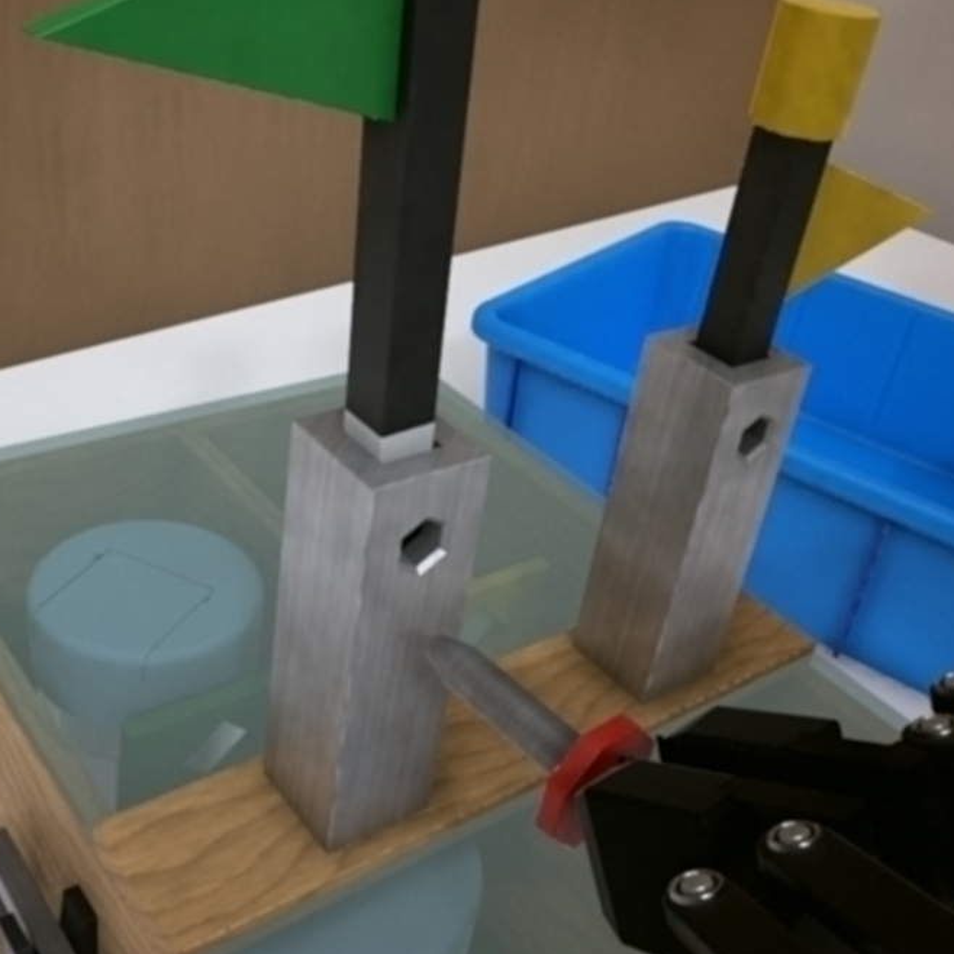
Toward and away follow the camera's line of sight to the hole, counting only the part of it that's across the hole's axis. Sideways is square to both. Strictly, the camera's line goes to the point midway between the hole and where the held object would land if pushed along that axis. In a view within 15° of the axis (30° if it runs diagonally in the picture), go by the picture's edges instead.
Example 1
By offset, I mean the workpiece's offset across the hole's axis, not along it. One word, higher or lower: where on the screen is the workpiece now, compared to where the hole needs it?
lower
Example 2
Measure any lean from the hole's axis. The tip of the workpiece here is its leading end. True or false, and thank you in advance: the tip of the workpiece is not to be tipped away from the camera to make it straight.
False
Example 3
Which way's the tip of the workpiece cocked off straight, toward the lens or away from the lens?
Toward
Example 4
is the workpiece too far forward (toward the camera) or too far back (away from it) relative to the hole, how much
too far forward, 1 mm
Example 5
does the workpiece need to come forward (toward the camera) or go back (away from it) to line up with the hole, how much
back, 1 mm
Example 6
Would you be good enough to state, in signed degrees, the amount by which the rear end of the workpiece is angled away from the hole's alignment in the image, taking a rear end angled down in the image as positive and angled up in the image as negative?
-3°
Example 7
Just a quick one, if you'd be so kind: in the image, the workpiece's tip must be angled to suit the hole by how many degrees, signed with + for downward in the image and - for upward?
-3°
